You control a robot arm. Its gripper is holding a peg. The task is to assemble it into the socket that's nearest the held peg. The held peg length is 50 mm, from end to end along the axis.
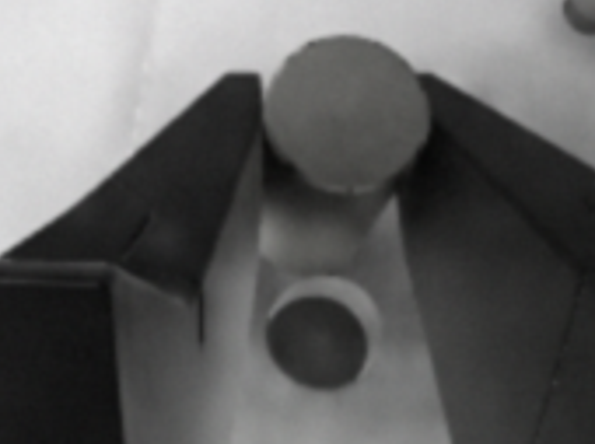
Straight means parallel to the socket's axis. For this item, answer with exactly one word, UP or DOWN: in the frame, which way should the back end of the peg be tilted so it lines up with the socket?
UP
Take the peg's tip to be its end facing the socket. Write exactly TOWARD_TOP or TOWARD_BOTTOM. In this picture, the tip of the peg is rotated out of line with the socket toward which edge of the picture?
TOWARD_TOP
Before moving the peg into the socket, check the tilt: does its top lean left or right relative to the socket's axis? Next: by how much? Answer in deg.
Left, 1.2°
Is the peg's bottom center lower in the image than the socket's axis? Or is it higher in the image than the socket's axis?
Higher
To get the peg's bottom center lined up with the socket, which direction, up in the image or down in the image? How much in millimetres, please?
Down, 15.4 mm
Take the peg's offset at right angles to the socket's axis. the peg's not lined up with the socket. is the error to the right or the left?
to the left
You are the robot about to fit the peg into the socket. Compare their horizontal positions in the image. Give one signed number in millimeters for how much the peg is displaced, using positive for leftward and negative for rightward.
+2.1 mm
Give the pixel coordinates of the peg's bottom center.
[308, 223]
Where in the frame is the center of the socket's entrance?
[324, 331]
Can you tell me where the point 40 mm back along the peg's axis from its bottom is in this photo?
[337, 140]
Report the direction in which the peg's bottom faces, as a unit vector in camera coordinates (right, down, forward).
[0.04, 0.37, 0.93]
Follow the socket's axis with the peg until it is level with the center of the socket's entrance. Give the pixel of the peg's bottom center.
[306, 230]
